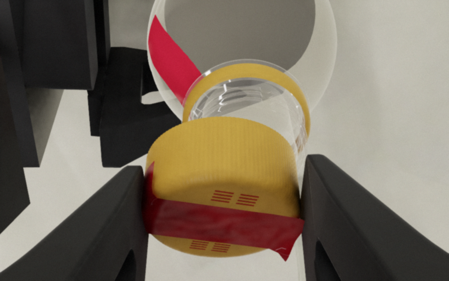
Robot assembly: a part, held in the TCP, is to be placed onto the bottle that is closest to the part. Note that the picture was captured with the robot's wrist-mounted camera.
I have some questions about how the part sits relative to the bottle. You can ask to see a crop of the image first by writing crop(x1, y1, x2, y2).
crop(70, 10, 340, 280)
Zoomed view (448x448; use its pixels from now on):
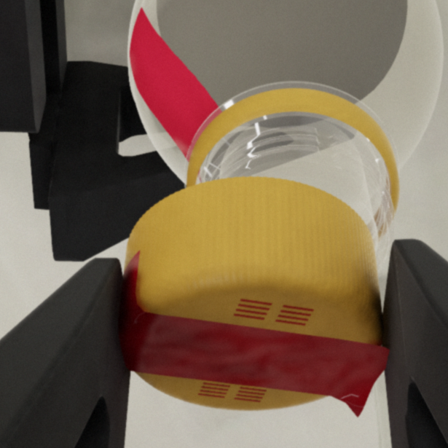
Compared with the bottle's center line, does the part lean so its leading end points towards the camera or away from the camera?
Towards
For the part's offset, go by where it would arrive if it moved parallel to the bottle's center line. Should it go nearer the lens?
No
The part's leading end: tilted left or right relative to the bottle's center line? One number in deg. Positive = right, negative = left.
-1
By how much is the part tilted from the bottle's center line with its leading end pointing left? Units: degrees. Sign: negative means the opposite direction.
1
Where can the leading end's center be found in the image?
[250, 261]
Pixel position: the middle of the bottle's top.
[295, 248]
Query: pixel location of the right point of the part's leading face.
[374, 258]
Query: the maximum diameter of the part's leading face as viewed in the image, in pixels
247
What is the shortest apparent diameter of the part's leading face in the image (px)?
152
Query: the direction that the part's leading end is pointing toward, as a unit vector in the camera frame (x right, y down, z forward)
[-0.01, -0.76, 0.65]
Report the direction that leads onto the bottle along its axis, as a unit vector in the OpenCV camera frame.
[0.02, -0.58, 0.81]
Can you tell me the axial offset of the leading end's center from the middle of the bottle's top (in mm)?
8
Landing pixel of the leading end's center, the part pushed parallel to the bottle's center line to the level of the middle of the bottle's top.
[251, 222]
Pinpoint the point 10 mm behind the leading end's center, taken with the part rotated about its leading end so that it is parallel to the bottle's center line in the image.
[248, 318]
